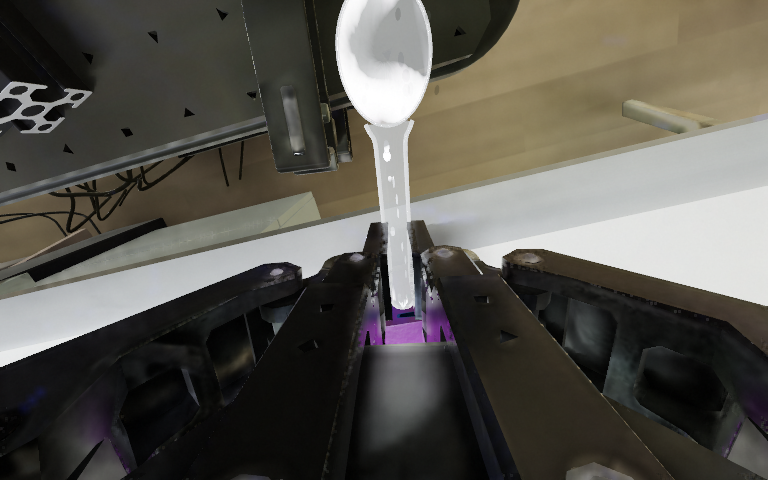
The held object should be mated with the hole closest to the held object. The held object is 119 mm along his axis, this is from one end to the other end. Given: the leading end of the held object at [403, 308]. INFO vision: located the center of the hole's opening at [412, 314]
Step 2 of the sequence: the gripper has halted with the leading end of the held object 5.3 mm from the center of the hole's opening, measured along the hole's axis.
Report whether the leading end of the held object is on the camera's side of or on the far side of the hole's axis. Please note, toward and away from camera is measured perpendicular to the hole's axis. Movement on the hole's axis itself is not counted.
Camera's side
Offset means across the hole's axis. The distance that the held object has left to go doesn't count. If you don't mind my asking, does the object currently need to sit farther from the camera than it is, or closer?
farther
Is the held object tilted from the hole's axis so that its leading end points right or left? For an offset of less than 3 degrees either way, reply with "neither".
Left
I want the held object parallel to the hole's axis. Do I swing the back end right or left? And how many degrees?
Left, 5 degrees
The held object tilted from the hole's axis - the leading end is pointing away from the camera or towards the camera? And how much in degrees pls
Away, 15 degrees
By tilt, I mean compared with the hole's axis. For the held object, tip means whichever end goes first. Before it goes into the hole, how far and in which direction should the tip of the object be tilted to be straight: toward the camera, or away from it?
15° toward the camera
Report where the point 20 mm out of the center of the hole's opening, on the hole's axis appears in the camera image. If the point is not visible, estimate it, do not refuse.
[405, 277]
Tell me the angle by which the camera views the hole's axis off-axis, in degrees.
56 degrees
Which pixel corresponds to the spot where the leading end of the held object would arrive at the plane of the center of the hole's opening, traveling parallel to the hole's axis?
[405, 317]
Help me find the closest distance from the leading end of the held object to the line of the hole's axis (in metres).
0.0038 m
